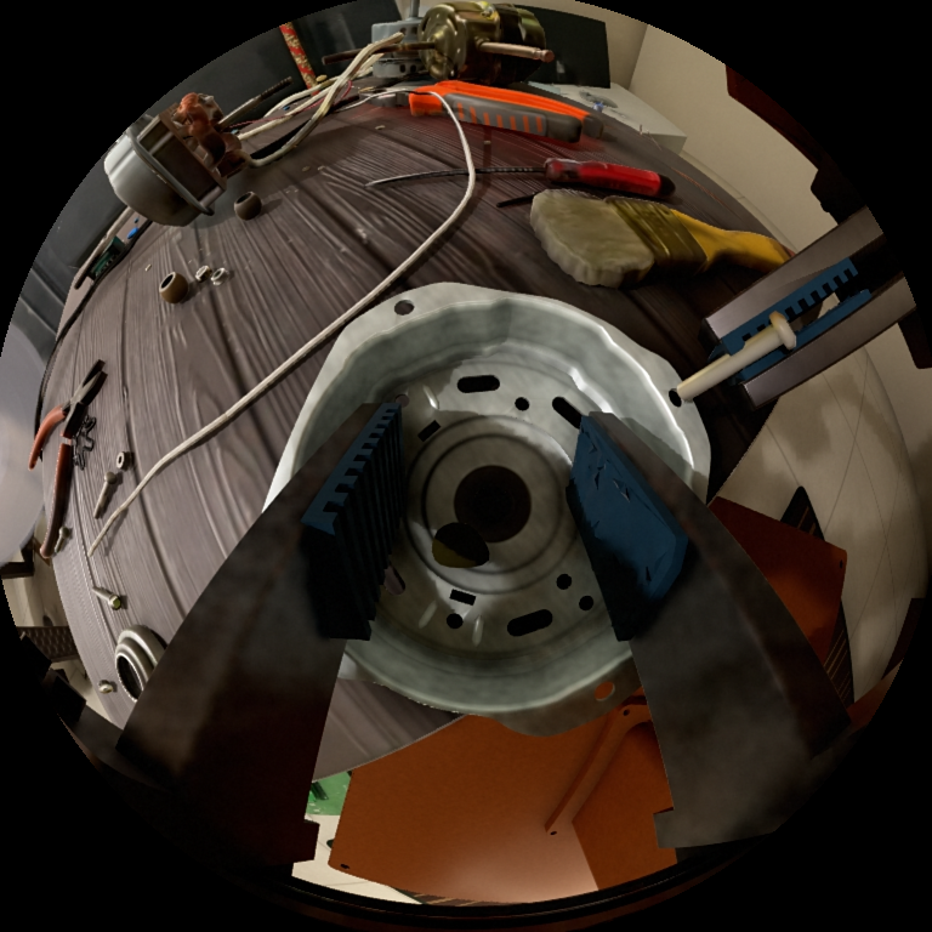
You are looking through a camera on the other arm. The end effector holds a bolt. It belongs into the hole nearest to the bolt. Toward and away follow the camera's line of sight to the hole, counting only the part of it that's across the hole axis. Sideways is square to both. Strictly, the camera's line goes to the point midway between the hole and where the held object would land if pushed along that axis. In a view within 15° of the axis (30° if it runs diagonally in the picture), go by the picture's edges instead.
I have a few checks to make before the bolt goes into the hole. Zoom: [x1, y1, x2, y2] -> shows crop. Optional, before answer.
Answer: [660, 300, 820, 460]
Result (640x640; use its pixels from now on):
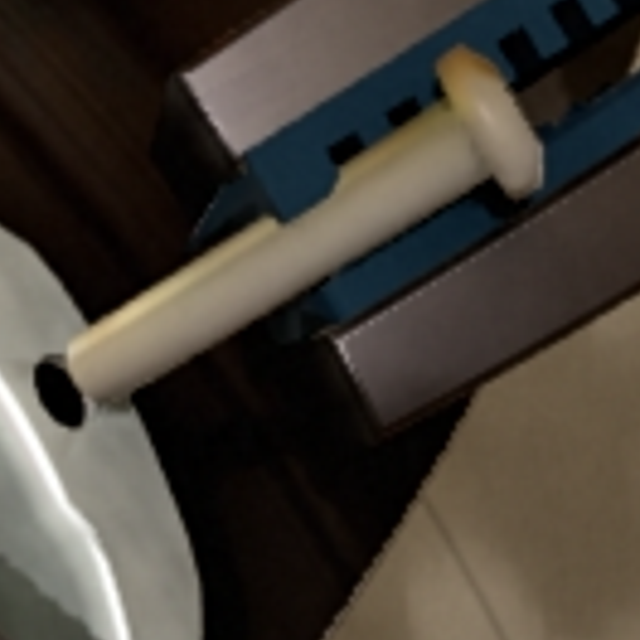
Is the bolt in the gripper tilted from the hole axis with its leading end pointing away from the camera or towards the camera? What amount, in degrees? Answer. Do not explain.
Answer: towards, 20°
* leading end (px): [82, 376]
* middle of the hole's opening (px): [65, 391]
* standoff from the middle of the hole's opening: 1.9 mm
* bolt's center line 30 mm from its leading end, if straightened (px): [447, 101]
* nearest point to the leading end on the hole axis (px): [83, 378]
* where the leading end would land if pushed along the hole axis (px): [64, 389]
